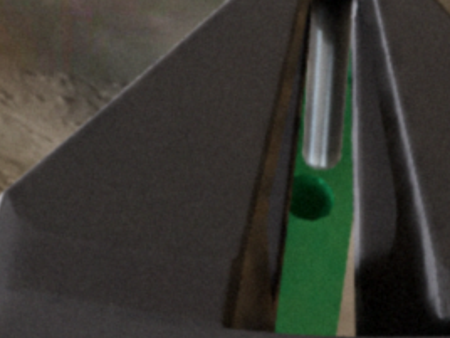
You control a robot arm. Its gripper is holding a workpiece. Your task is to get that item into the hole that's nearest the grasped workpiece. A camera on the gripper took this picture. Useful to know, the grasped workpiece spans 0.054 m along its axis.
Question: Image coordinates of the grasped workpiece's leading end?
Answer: [321, 161]

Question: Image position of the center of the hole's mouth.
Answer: [308, 197]

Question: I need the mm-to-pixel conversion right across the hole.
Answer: 4.7

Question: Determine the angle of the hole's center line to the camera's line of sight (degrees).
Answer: 30.9°

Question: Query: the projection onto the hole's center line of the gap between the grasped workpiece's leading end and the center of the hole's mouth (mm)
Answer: 15 mm

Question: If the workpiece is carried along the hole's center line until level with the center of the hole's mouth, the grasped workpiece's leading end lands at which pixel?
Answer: [305, 197]

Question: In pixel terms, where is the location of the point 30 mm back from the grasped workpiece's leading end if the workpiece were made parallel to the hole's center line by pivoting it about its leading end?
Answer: [361, 69]

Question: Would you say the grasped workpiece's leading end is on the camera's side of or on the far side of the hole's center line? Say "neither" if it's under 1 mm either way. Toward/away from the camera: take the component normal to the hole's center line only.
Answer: neither

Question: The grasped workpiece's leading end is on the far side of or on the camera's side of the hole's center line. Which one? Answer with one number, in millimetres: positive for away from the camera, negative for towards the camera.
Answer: 0

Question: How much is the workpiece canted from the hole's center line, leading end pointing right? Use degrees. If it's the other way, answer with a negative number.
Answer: 15.3

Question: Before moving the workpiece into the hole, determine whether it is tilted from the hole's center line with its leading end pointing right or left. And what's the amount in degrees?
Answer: right, 15.3°

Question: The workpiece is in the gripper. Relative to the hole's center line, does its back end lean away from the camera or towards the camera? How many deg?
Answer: away, 16.4°

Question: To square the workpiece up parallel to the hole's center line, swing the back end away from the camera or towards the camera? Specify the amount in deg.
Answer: towards, 16.4°

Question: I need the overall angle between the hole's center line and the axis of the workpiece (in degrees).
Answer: 22.2°
